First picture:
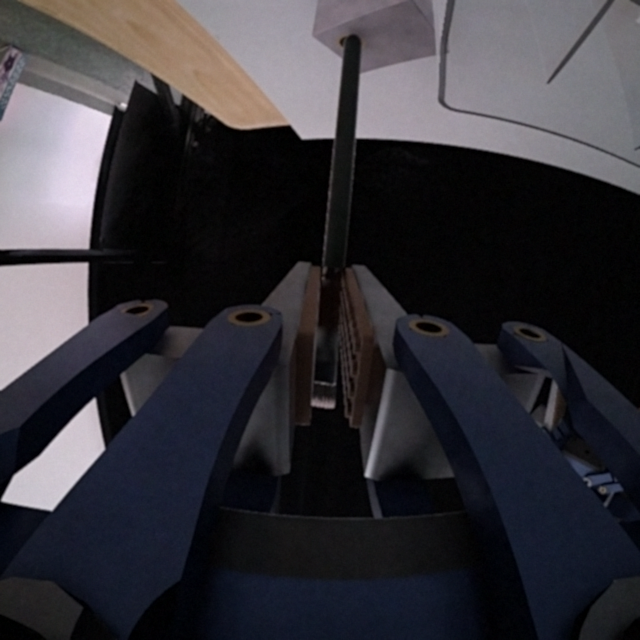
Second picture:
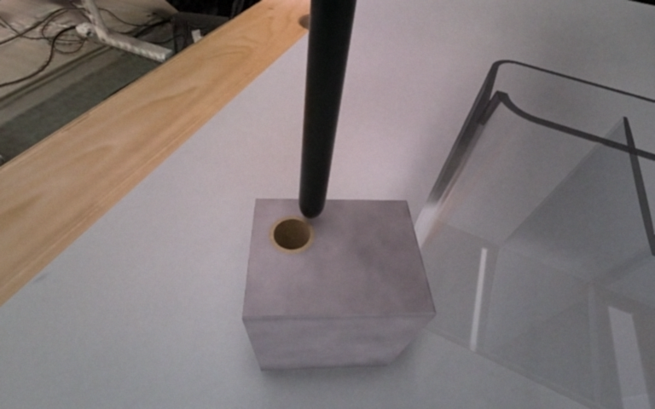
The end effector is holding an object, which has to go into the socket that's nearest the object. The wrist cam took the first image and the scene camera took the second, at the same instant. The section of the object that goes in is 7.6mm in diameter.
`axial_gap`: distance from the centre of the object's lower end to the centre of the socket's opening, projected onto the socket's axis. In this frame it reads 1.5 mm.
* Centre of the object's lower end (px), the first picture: [353, 35]
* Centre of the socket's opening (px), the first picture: [351, 42]
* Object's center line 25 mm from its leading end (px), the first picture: [350, 76]
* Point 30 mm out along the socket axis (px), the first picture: [346, 93]
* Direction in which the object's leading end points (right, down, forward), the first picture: [0.09, -0.99, -0.12]
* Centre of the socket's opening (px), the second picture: [292, 233]
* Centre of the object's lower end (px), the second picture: [310, 215]
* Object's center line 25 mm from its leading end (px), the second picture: [317, 149]
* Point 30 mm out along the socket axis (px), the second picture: [291, 156]
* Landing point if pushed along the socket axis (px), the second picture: [310, 218]
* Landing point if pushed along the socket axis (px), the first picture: [353, 32]

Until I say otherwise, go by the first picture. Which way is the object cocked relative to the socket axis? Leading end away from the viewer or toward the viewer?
Away

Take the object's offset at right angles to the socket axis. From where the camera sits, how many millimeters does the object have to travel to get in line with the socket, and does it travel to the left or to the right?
0.8 mm, to the left

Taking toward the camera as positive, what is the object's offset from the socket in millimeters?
7.5 mm

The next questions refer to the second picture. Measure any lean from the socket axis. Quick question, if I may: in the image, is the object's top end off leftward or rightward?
It is off 2° rightward.

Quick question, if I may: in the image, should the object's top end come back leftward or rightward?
It should come back 2° leftward.

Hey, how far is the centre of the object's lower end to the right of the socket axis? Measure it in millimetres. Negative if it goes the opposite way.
5.2
